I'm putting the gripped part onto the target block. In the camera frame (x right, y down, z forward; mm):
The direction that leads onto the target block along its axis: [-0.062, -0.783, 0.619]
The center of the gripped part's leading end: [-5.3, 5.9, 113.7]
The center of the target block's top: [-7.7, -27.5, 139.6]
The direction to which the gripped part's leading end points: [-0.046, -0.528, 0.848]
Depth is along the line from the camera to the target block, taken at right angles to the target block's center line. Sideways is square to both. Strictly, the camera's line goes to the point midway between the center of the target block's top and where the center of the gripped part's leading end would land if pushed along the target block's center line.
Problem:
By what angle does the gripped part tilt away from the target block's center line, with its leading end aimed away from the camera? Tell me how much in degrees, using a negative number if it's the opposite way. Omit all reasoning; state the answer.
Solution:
+20

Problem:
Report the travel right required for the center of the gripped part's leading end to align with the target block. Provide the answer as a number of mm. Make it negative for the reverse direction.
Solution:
+0.3

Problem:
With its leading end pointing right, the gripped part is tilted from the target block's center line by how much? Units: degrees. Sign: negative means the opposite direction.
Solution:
+1
